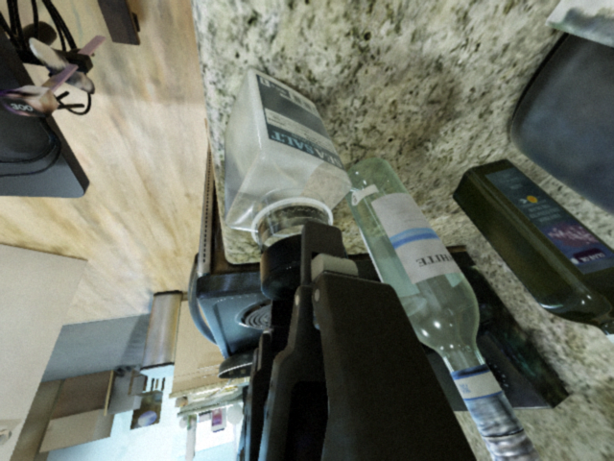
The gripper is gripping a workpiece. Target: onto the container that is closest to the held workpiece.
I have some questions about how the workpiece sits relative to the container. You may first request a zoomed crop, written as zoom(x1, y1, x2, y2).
zoom(230, 140, 400, 310)
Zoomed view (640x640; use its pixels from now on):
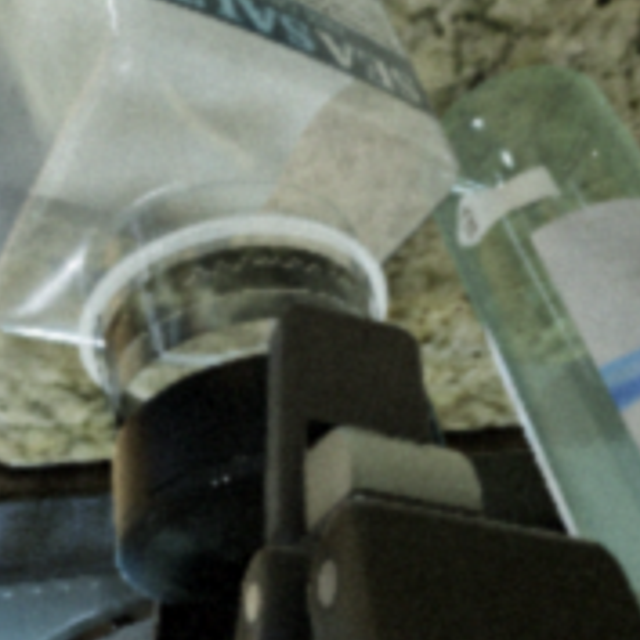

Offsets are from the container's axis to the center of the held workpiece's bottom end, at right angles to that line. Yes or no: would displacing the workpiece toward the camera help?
Yes

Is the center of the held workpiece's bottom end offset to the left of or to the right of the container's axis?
right

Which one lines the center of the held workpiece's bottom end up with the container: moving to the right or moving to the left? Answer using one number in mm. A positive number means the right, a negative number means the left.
-2

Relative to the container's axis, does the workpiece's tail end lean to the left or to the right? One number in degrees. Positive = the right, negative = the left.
-4
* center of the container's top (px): (254, 404)
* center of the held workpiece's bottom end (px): (276, 444)
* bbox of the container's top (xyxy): [108, 313, 393, 477]
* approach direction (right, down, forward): [-0.21, -0.79, 0.58]
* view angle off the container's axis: 58°
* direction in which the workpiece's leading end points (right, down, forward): [-0.14, -0.79, 0.60]
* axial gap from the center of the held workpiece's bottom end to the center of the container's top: 5 mm
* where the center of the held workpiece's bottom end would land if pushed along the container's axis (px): (270, 418)
